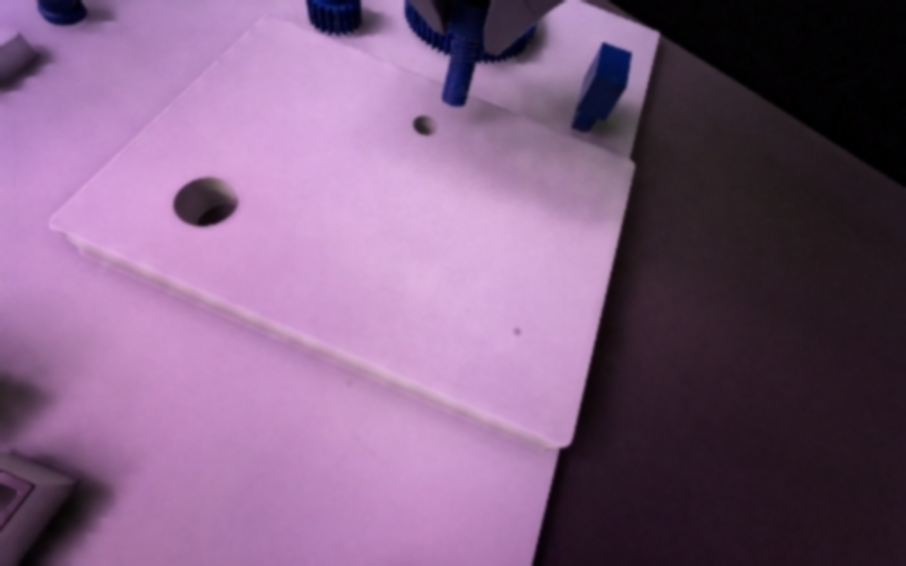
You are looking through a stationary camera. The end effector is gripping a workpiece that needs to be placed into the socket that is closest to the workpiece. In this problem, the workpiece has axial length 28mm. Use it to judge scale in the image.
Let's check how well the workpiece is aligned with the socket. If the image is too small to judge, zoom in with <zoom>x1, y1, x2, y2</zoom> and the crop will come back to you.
<zoom>320, 0, 510, 190</zoom>
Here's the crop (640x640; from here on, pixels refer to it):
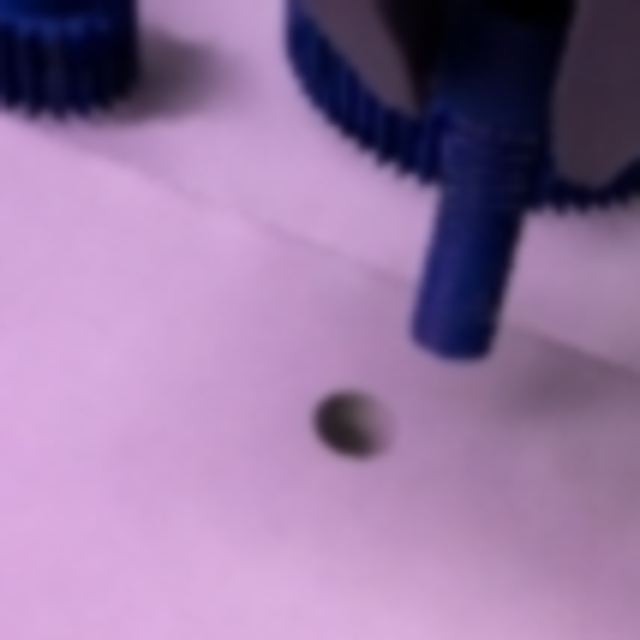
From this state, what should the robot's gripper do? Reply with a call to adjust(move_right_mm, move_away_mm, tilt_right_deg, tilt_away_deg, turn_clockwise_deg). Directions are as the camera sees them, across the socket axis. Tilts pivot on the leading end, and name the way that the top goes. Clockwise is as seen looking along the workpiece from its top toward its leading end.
adjust(-7.8, -1.2, -4, -16, 0)
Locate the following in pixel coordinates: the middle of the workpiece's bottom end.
(450, 340)
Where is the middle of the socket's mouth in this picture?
(358, 423)
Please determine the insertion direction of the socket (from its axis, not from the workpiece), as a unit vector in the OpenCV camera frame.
[-0.15, 0.40, 0.90]
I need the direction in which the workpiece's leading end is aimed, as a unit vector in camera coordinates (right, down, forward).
[-0.23, 0.63, 0.75]
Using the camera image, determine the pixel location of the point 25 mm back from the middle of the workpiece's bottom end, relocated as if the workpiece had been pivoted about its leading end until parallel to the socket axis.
(496, 80)
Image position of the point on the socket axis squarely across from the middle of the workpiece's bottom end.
(368, 334)
